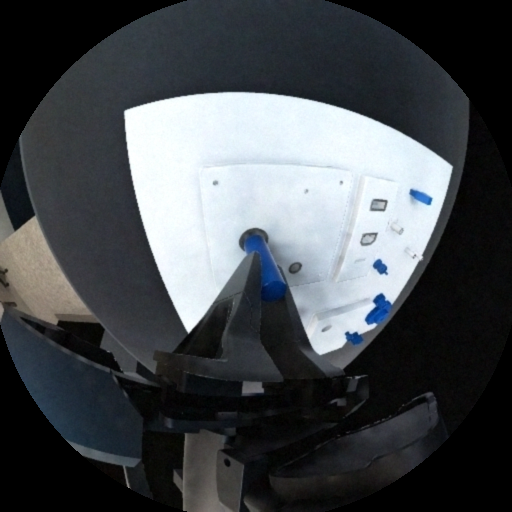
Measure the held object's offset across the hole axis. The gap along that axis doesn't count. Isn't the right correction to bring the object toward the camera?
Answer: Yes
